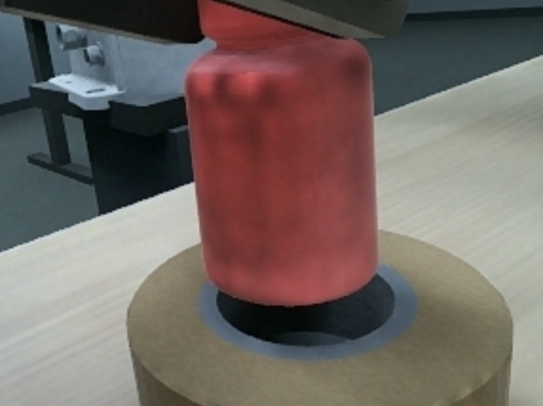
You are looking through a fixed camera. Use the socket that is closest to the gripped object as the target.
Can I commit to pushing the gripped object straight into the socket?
No. Shift the gripped object 2.0 mm to the right and 2.9 mm away from the viewer. Then push it straight in.
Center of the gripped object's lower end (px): (288, 263)
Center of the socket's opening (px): (302, 294)
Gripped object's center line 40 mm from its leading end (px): (270, 24)
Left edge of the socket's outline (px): (216, 296)
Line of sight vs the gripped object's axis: 63 deg
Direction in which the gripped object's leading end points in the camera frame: [0.14, 0.94, 0.31]
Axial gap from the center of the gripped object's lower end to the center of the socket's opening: 7.9 mm
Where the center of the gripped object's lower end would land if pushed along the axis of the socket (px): (291, 303)
